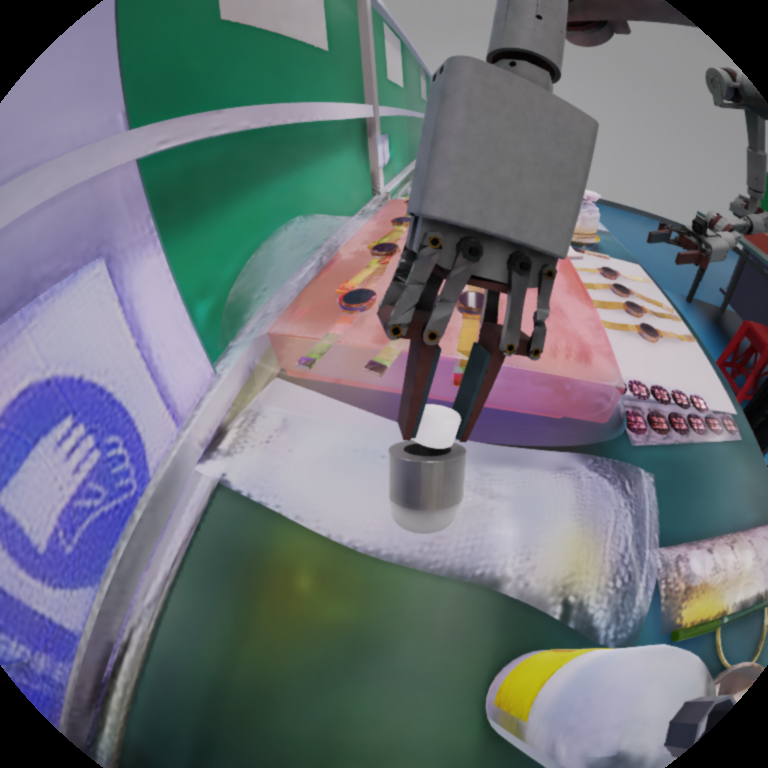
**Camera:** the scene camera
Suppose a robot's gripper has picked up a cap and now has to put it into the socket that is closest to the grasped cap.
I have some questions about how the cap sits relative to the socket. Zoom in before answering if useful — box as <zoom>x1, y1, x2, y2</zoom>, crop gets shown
<zoom>360, 390, 480, 510</zoom>
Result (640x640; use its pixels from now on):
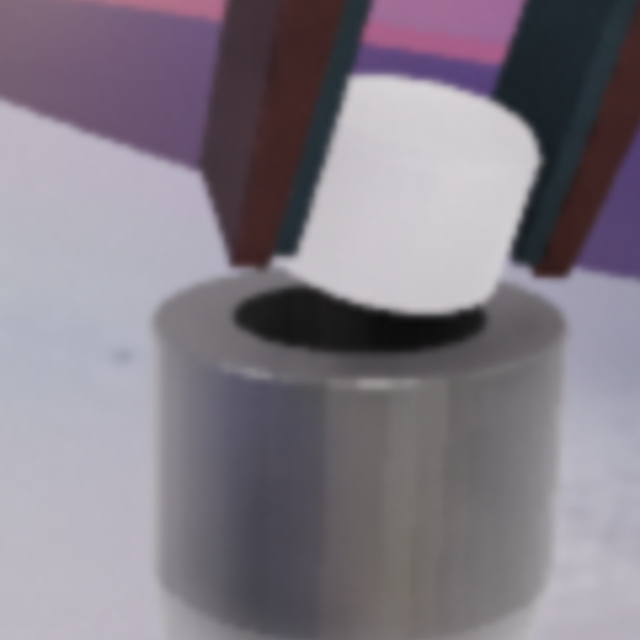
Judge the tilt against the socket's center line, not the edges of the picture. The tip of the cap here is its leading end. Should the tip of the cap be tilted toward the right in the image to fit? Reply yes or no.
yes
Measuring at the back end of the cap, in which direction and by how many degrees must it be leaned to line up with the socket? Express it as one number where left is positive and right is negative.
+11°
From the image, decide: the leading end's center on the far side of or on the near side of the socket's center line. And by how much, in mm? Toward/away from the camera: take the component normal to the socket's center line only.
Can't tell exactly from this view: probably between 3.0 mm to the near side and 7.0 mm to the far side. I'd look again from closer, or from another side.
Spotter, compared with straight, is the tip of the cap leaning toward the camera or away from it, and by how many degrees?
Away from the camera, 10°
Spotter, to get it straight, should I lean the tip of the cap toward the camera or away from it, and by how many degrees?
Toward the camera, 10°
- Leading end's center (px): (382,257)
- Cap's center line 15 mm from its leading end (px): (409,141)
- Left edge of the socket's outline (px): (231,313)
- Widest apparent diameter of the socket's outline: 254 px
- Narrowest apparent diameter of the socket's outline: 71 px
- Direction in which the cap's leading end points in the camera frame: [-0.16, 0.95, 0.27]
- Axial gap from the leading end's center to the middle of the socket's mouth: 7.7 mm
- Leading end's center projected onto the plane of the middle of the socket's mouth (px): (380,319)
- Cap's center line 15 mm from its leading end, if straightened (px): (384,133)
